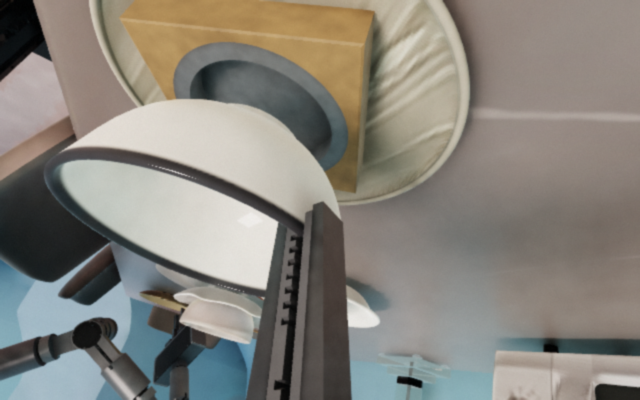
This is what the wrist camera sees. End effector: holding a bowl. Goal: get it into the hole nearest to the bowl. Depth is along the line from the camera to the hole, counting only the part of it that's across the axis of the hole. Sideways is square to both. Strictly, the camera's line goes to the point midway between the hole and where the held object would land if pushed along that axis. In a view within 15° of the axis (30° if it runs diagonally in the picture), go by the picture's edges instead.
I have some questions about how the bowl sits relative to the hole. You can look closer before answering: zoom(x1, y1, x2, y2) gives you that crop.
zoom(160, 0, 490, 330)
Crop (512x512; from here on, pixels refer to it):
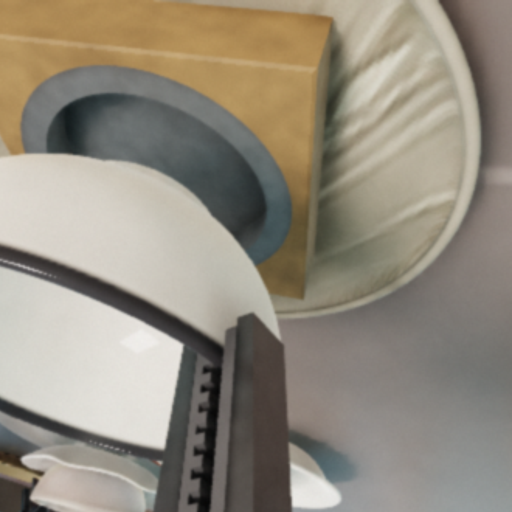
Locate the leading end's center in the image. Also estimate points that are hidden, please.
(145, 218)
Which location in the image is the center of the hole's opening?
(156, 191)
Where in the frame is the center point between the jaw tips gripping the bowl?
(234, 344)
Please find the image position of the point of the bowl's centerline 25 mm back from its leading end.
(115, 282)
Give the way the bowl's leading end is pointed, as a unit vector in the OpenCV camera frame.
[0.25, -0.83, 0.50]
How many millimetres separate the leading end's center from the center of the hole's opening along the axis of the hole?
21 mm
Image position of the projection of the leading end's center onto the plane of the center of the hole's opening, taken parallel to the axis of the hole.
(167, 170)
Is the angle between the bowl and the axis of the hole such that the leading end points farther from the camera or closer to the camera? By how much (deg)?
1° farther
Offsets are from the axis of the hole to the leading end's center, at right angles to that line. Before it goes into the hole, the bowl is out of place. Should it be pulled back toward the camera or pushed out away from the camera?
Pushed out
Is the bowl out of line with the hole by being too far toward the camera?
Yes
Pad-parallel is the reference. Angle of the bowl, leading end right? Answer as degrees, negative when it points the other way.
14
